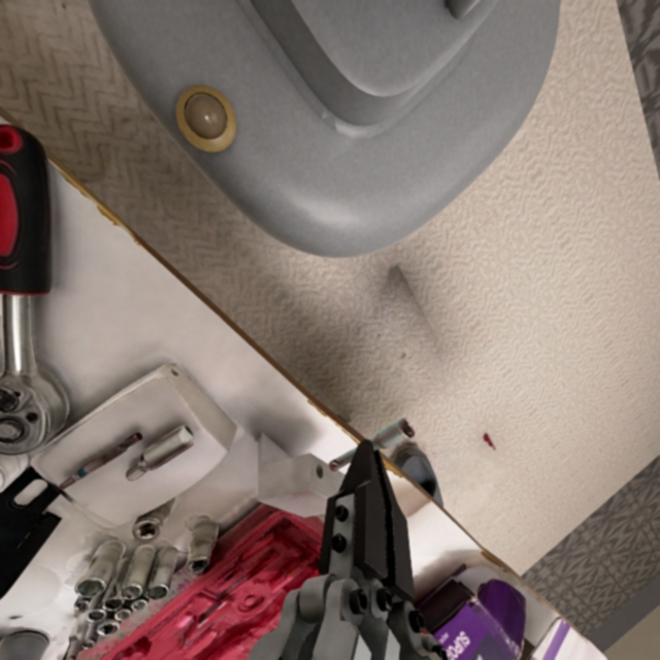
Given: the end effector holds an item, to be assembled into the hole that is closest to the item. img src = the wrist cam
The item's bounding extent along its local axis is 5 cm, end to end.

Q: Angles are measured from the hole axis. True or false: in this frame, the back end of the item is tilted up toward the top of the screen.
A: True
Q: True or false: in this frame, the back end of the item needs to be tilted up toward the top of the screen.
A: False
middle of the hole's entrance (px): (319,471)
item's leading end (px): (331,467)
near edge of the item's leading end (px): (328,467)
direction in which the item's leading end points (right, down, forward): [-0.79, 0.54, 0.28]
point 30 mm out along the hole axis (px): (370,458)
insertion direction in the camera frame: [-0.87, 0.37, 0.33]
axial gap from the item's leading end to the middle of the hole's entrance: 5.5 mm
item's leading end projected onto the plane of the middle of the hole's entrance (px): (322,469)
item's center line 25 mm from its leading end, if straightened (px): (373,456)
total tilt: 11.3°
